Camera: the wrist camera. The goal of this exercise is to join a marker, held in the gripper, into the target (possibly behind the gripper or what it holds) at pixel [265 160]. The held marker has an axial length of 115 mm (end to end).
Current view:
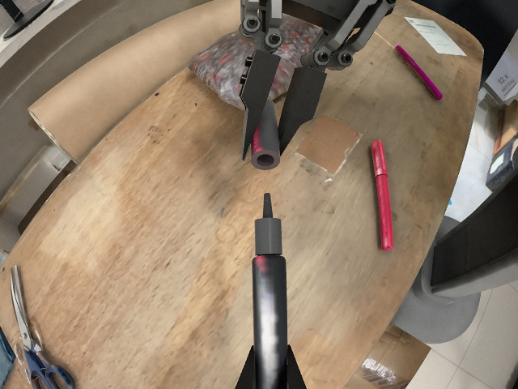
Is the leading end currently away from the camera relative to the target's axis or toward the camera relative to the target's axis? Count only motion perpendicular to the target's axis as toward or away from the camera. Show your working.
Leading end at [267, 193], target at [265, 160]
Gap along the axis ≈ 23.6 mm
Pushed straight in, it lands at [266, 156]
Its miss has a component of 4.2 px toward the camera
Scale that way ≈ 1.36 px/mm
Offset = 4.2 / 1.36 = 3.1 mm
=> Toward
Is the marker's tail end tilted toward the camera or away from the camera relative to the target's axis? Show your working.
If it were straight, the marker would be seen about 53° from end-on
It's seen about 72° from end-on
Its tail end leans 72 - 53 = 19° away from the camera, so its leading end points toward the camera
=> Away
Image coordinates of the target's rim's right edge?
[274, 160]
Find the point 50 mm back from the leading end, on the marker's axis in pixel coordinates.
[269, 307]
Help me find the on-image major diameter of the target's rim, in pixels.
18 px
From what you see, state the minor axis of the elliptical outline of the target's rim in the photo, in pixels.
12 px
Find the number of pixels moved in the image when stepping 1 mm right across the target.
1.9
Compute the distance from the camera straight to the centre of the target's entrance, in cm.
13.7 cm
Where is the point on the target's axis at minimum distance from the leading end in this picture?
[266, 197]
